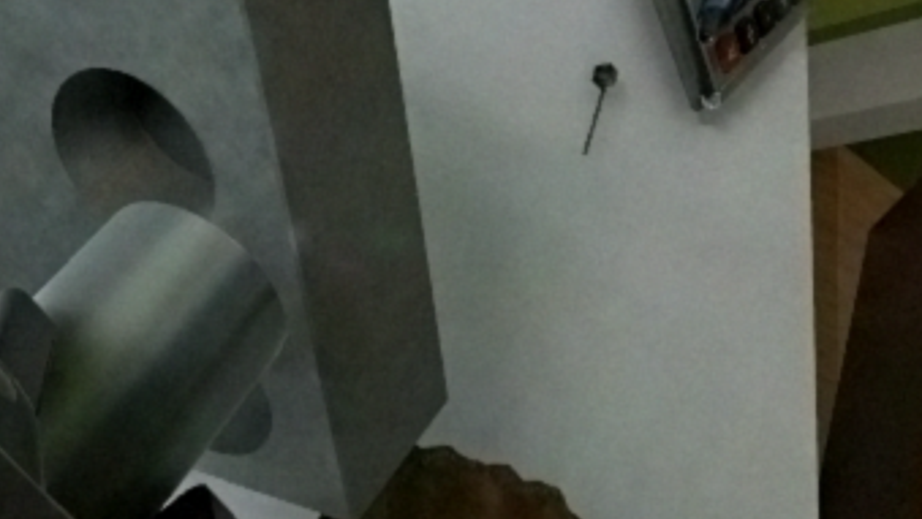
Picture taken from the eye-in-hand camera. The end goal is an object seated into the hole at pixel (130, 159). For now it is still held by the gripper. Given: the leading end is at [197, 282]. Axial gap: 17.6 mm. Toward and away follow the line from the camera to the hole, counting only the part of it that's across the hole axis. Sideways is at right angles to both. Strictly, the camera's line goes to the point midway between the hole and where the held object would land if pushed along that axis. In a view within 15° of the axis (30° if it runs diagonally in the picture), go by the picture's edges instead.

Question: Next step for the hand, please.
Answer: Swing the object's back end 4° toward the top of the picture and 5° nearer to the camera, pivoting on its leading end. Shift the object 18.2 mm toward the top of the picture and 15.3 mm further from the camera. Then slide it straight in.
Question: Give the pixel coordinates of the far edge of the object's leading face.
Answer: [154, 314]
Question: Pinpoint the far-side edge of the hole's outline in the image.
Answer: [88, 203]
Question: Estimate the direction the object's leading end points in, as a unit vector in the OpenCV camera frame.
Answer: [0.58, -0.64, 0.50]
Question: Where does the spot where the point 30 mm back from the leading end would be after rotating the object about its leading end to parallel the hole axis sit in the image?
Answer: [43, 433]
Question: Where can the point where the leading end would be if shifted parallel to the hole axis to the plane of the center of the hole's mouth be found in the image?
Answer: [272, 209]
